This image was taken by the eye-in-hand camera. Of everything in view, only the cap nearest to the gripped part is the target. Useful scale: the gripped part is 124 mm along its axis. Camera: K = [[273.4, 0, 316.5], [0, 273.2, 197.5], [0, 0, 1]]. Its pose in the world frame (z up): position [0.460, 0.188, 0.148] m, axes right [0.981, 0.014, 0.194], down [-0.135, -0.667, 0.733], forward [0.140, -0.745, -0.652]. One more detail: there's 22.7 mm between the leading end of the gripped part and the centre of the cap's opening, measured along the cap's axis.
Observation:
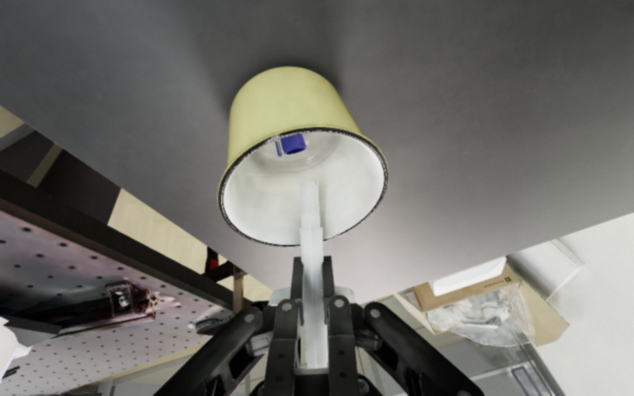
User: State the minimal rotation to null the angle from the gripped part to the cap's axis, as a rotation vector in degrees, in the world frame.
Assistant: [-2, 9, 8]
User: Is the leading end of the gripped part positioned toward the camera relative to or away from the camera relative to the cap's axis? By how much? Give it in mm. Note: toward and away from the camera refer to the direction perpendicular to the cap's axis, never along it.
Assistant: Can't tell exactly from this view: somewhere between 7.0 mm toward and 7.0 mm away. A closer look or another angle would help.
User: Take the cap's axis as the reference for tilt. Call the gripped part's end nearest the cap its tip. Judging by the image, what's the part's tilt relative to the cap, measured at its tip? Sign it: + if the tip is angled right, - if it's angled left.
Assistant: 12.4°
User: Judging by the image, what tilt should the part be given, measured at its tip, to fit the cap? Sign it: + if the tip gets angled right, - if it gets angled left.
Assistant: -12.4°
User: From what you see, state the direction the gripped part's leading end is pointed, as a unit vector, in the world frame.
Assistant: [0.09, 0.65, -0.75]
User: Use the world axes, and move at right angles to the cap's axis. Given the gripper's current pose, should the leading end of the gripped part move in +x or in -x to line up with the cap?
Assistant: -x
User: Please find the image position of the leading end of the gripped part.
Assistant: x=309, y=182
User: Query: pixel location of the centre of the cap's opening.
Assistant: x=295, y=151
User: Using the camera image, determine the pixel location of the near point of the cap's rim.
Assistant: x=295, y=149
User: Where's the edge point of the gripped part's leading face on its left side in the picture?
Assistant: x=300, y=183
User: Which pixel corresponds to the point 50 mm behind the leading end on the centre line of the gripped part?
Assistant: x=312, y=258
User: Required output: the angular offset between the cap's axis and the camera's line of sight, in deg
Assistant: 78.3°
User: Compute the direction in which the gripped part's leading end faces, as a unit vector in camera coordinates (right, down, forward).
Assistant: [-0.04, -1.00, 0.02]
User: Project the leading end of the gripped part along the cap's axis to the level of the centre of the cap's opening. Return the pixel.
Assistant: x=300, y=150
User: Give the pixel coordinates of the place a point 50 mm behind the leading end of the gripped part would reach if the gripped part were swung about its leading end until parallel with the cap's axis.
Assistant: x=328, y=255
